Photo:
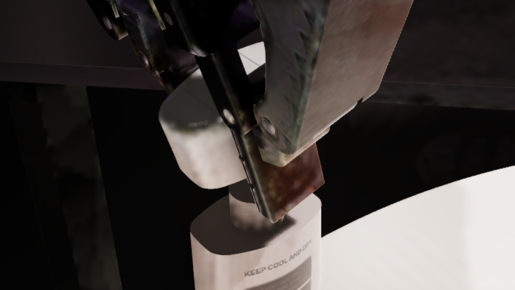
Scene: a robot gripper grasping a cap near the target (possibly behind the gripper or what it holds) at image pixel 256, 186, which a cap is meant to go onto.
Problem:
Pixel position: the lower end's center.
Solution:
(248, 137)

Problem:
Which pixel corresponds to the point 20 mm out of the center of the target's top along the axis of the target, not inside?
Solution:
(254, 133)

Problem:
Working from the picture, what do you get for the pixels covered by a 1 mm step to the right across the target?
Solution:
3.1

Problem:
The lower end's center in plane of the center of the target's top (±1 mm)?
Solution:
No

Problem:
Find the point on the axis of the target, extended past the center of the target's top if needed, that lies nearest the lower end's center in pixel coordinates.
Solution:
(254, 135)

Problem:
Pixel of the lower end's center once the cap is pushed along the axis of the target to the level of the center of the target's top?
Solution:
(250, 188)

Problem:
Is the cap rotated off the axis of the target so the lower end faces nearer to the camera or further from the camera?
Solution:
Further

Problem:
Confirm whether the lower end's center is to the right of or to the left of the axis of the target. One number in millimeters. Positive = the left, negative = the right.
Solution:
2

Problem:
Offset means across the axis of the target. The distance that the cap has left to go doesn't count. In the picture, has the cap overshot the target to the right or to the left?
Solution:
It has overshot to the left.

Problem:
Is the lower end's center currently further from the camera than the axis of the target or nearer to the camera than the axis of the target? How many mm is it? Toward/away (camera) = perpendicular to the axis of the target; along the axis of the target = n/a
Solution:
Nearer, 1 mm

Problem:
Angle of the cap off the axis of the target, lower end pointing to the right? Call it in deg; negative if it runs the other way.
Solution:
11

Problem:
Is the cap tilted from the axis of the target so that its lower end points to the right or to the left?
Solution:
Right
